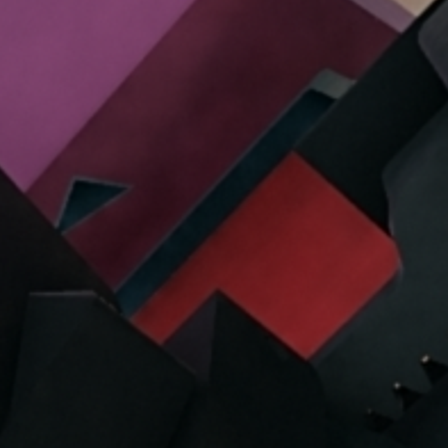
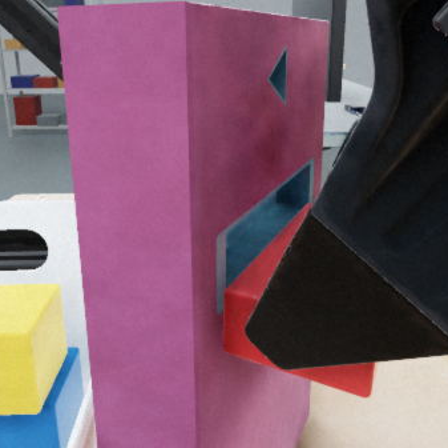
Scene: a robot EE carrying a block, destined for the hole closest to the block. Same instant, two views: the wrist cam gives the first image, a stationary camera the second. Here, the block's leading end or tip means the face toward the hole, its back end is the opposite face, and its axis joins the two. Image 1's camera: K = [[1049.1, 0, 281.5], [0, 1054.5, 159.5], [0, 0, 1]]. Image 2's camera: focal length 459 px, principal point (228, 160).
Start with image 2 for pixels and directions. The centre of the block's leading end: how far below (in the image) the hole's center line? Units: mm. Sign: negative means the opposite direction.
11.5
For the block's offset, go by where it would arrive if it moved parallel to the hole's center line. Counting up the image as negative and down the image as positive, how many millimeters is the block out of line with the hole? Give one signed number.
+11.5 mm
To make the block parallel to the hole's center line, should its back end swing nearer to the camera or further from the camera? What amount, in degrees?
1° nearer
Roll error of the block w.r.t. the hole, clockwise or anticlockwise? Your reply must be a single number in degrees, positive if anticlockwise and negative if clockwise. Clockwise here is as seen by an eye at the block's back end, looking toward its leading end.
-1
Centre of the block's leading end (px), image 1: (227, 236)
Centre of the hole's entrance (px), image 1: (210, 218)
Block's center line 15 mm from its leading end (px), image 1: (275, 296)
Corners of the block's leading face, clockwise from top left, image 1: (322, 116), (352, 128), (144, 342), (102, 345)
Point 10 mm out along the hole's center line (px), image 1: (243, 260)
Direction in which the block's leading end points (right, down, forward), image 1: [-0.61, -0.70, 0.37]
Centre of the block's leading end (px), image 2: (272, 262)
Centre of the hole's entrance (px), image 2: (276, 218)
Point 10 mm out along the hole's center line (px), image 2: (313, 224)
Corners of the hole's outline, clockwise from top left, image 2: (225, 233), (310, 162), (308, 208), (226, 302)
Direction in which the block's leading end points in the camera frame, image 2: [-0.90, -0.12, 0.41]
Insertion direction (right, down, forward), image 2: [-0.90, -0.11, 0.42]
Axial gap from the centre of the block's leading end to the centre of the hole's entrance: 0.3 mm
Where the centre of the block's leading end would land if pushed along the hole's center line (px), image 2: (271, 261)
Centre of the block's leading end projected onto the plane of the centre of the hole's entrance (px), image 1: (226, 235)
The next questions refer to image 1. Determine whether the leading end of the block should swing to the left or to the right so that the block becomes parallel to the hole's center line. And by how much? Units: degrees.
1° right
